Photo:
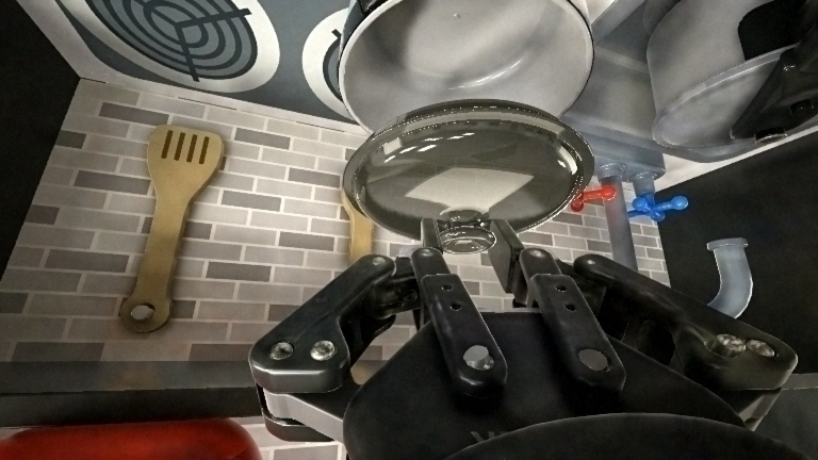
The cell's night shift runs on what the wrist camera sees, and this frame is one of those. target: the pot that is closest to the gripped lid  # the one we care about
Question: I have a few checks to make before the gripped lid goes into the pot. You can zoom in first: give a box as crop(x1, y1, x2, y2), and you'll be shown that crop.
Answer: crop(290, 0, 700, 410)
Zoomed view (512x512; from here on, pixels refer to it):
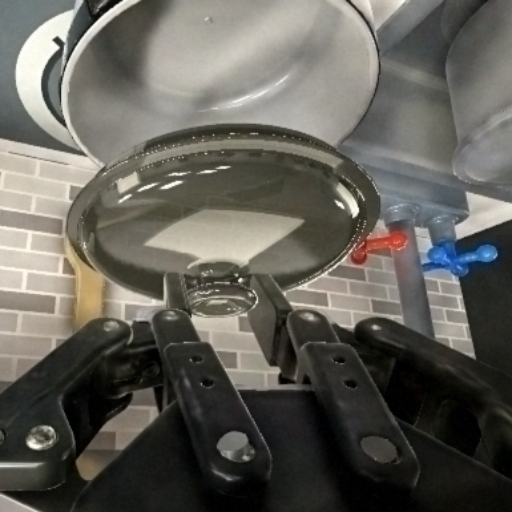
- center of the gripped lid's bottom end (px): (213, 221)
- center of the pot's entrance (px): (211, 120)
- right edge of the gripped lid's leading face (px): (353, 210)
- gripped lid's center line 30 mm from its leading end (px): (217, 285)
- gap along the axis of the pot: 38.3 mm
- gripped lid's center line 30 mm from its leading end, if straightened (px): (215, 288)
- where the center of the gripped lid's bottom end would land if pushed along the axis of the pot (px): (211, 144)
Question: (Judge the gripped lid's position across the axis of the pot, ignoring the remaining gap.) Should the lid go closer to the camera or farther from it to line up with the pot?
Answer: Closer
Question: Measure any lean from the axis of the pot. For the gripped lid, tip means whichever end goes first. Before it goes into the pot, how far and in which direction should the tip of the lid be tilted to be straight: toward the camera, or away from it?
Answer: 5.3° toward the camera
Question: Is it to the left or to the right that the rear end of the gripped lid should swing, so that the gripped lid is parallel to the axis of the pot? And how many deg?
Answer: left, 1.6°
